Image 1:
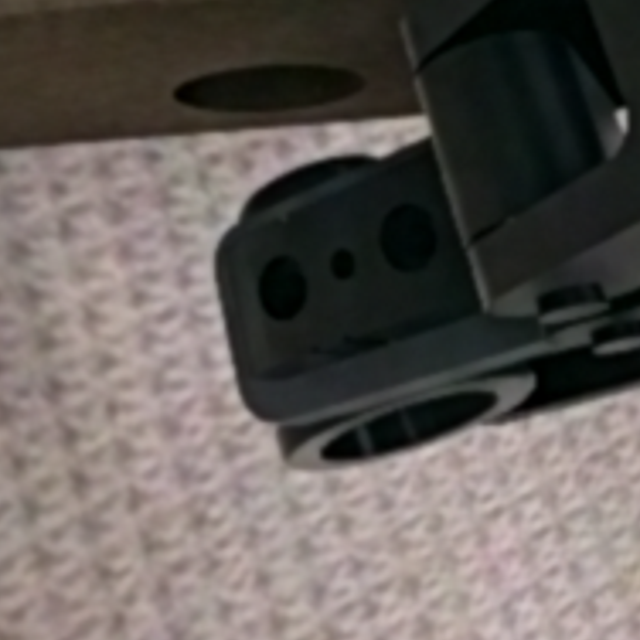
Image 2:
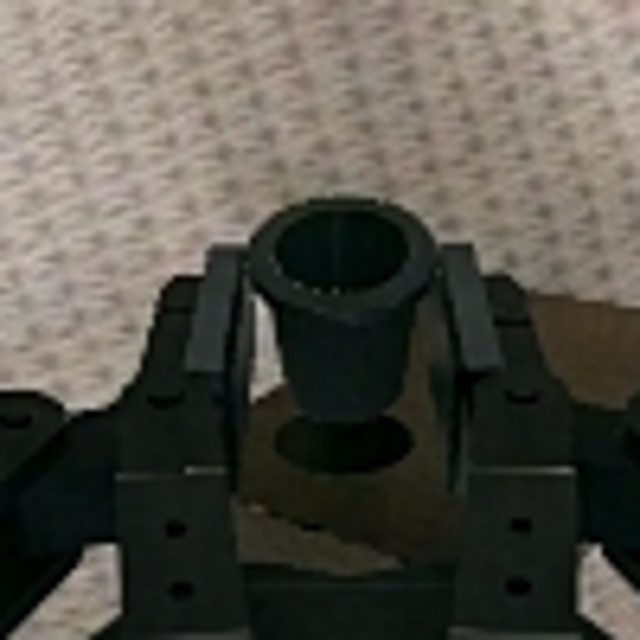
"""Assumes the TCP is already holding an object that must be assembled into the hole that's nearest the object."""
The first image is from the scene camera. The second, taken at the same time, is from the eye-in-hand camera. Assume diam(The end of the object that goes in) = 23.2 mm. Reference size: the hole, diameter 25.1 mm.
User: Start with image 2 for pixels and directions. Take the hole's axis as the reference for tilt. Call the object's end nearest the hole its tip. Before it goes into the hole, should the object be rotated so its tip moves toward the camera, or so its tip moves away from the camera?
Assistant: It should be rotated so its tip moves toward the camera.
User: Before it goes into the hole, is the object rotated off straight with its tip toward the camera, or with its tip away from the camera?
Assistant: It's rotated with its tip away from the camera.
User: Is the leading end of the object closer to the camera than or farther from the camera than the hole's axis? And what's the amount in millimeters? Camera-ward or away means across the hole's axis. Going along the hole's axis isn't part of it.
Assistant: closer, 5.8 mm
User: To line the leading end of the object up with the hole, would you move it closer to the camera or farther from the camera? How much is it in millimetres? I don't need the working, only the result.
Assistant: farther, 5.8 mm
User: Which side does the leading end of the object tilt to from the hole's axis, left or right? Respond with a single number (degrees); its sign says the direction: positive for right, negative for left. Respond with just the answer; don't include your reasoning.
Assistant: 0.8
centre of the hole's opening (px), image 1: x=268, y=90
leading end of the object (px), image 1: x=311, y=190
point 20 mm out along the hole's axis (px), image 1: x=280, y=242
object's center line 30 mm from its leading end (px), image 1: x=407, y=423
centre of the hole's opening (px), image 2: x=343, y=440
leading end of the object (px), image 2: x=344, y=384
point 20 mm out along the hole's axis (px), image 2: x=343, y=340
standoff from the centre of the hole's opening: 14.2 mm
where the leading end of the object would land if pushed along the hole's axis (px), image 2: x=344, y=455
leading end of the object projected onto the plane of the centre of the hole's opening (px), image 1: x=302, y=80
